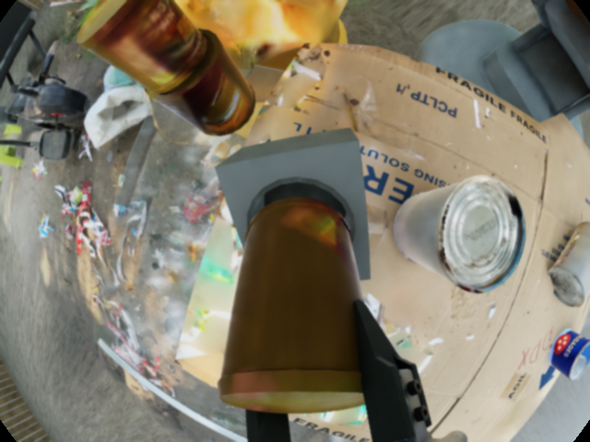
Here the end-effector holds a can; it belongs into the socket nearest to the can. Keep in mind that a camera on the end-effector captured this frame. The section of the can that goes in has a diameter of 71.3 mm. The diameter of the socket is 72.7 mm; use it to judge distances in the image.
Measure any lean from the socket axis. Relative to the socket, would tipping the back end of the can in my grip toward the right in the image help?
No

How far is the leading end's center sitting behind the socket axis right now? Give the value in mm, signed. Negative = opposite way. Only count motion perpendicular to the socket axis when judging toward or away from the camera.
0.2

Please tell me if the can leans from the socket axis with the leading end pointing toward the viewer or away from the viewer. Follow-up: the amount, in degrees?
toward, 8 deg

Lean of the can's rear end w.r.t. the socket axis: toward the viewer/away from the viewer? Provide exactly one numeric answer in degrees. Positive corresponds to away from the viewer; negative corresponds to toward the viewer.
8

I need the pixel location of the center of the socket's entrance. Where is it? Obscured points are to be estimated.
(300, 229)

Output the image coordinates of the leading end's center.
(298, 239)

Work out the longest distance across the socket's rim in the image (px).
99 px

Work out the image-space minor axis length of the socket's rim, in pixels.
84 px

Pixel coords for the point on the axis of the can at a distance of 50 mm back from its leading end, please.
(299, 302)

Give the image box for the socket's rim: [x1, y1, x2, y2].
[251, 182, 350, 268]

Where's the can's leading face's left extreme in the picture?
(246, 233)

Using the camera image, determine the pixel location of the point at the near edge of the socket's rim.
(309, 183)

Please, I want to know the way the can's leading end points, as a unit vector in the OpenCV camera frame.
[0.00, -0.62, 0.78]

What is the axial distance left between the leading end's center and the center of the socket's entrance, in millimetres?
12.1 mm

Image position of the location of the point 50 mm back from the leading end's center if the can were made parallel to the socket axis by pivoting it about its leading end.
(287, 292)

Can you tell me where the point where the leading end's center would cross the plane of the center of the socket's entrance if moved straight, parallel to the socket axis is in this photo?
(300, 230)

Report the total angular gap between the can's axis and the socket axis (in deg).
12 deg

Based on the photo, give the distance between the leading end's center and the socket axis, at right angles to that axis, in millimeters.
0.3 mm
